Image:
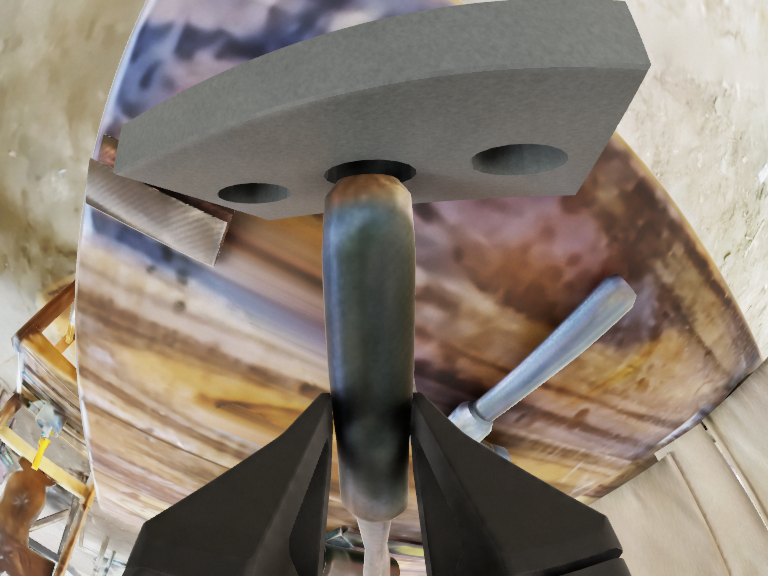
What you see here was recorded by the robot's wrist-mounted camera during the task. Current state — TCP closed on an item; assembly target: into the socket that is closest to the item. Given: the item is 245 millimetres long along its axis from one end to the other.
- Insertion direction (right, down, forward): [-0.01, -1.00, 0.03]
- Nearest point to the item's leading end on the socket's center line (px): (369, 178)
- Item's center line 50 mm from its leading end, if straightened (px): (368, 346)
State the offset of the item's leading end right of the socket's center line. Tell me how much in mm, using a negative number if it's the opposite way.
-1
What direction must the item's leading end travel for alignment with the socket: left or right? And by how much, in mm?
Right, 1 mm
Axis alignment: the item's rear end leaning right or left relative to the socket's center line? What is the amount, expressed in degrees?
0°
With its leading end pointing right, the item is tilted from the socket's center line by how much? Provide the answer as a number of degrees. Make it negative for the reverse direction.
0
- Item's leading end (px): (367, 181)
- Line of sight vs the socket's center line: 70°
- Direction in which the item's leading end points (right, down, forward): [-0.02, -1.00, -0.02]
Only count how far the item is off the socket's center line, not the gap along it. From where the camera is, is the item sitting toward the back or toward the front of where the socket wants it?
back
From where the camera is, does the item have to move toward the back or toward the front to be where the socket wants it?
front
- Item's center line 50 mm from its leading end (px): (370, 345)
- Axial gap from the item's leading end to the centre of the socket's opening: 1 mm
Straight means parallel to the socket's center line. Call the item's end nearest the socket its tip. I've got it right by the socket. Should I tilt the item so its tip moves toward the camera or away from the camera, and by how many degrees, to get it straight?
Tip away from the camera, 3°
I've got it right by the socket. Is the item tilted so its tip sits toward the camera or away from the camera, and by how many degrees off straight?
Tip toward the camera, 3°
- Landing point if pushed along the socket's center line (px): (367, 178)
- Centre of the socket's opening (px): (369, 174)
